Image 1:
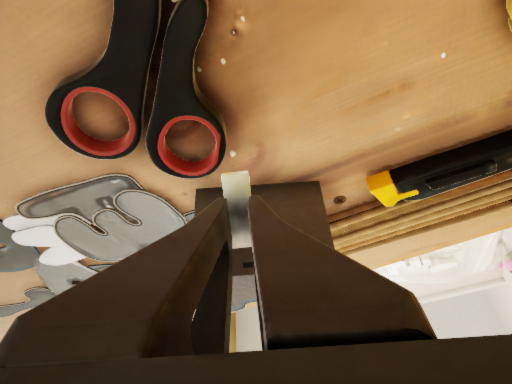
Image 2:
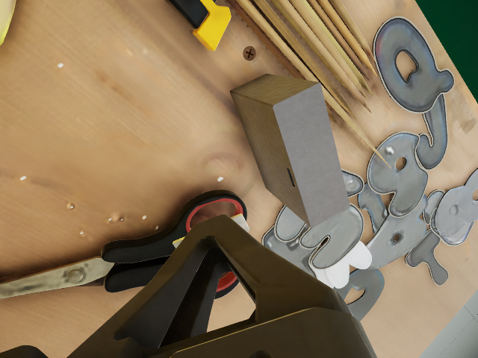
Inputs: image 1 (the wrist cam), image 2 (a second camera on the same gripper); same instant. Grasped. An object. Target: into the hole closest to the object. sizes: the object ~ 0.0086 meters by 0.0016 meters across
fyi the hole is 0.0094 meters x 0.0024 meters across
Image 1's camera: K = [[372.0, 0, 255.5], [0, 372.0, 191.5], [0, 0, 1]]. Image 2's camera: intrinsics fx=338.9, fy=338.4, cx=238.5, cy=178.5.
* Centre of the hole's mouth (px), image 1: (254,264)
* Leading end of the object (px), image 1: (243,246)
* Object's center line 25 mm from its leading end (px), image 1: (235,186)
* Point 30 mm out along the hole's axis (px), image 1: (251,220)
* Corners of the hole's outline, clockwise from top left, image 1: (242,262), (265,261), (266,266), (243,267)
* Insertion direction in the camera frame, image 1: [0.03, 0.66, 0.75]
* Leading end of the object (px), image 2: (246,221)
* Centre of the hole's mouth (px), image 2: (290,177)
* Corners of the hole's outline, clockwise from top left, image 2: (286,167), (289,169), (295,187), (292,185)
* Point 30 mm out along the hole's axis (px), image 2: (229,210)
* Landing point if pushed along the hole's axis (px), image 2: (302,190)
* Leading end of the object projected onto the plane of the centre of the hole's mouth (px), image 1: (247,283)

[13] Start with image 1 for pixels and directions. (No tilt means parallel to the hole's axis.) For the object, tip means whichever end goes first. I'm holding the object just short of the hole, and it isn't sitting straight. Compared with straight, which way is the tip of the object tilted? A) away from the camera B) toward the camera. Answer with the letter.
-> B

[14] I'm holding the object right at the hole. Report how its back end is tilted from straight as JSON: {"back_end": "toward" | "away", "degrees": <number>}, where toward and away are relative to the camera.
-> {"back_end": "away", "degrees": 13.5}

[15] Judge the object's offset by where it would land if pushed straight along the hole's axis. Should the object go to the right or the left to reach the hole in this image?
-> The right

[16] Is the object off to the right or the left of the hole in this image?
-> The left

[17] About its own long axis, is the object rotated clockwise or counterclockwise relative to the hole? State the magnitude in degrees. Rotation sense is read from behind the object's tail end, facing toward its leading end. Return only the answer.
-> Clockwise, 0.8°

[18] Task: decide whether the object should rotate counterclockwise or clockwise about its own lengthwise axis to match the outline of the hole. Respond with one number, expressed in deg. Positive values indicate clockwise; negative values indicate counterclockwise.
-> -0.8

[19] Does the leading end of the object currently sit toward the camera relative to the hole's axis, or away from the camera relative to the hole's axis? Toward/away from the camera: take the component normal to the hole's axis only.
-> Toward

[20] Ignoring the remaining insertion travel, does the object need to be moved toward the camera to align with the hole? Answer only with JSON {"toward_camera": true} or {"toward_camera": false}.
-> {"toward_camera": false}
